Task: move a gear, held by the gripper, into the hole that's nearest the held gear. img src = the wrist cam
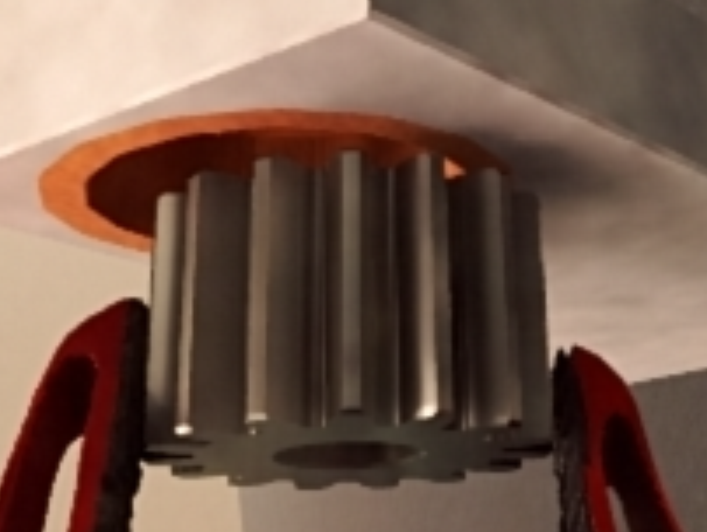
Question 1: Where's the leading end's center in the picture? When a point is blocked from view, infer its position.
(348, 214)
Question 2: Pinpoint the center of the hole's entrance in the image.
(279, 196)
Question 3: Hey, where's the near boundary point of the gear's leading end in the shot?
(352, 146)
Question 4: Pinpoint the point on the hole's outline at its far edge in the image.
(282, 252)
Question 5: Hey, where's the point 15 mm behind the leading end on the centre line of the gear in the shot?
(348, 353)
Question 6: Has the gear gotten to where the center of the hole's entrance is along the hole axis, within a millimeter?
no
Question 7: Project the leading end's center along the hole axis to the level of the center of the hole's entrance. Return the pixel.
(347, 177)
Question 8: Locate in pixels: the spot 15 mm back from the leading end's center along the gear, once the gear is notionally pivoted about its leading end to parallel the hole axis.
(349, 353)
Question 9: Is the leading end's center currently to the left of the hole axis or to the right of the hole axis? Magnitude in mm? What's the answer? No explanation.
7.7 mm right
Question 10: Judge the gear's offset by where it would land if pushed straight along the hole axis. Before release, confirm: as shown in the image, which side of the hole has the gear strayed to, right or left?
Right
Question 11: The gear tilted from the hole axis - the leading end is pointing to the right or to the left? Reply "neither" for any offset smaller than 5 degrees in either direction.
neither
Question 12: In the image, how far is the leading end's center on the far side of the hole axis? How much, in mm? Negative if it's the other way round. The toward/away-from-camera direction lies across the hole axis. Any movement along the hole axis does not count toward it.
-6.1
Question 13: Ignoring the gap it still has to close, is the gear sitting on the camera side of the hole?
Yes
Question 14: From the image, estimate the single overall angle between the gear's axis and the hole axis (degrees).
0.6
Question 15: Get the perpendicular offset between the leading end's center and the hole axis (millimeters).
9.8
